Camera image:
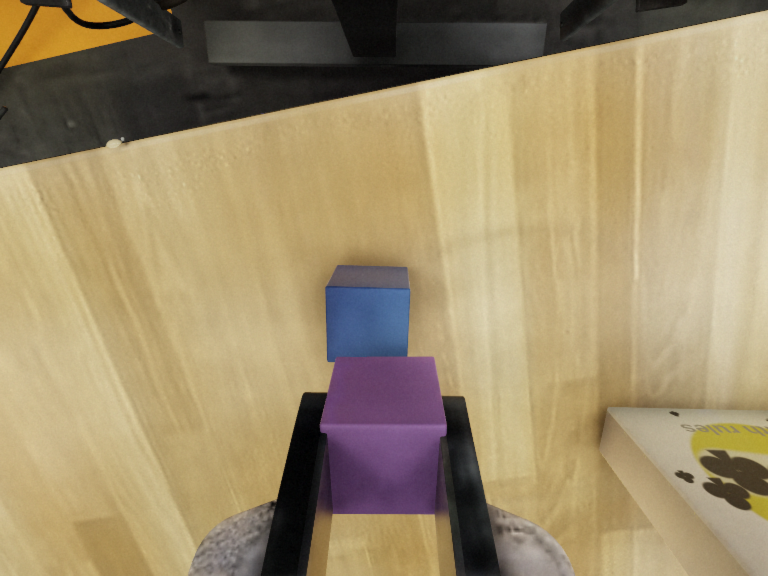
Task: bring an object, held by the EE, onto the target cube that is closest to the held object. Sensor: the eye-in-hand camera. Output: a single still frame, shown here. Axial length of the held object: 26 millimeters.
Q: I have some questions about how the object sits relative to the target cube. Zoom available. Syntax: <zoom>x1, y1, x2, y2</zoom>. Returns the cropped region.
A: <zoom>240, 270, 520, 550</zoom>
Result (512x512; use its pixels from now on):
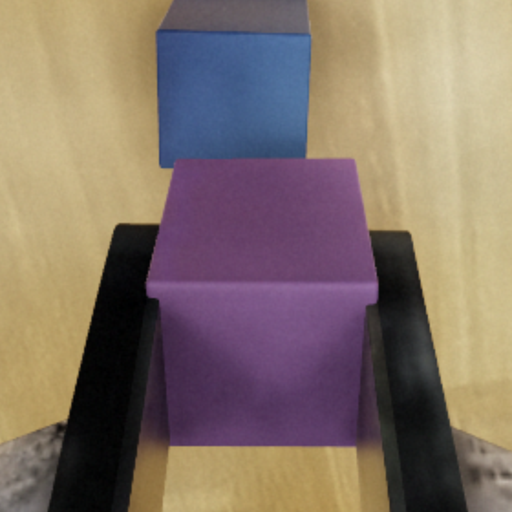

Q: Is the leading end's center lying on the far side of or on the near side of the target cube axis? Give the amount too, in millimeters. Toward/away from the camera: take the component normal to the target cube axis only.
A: Far side, 11.3 mm

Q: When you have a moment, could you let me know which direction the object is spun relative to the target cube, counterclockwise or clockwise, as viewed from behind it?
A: Counterclockwise

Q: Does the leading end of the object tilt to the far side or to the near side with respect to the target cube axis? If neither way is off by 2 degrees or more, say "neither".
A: Near side

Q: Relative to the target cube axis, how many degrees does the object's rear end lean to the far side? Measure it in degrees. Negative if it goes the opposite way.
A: 4
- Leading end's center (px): [266, 230]
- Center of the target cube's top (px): [232, 104]
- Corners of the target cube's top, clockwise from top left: [154, 29], [313, 34], [306, 175], [157, 170]
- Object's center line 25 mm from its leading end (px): [263, 368]
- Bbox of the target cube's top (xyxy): [154, 29, 313, 175]
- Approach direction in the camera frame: [0.02, -0.31, 0.95]
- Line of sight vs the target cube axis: 24 degrees
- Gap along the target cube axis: 18.7 mm
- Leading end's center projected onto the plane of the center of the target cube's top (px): [268, 167]
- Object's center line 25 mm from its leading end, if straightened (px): [261, 355]
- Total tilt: 4 degrees
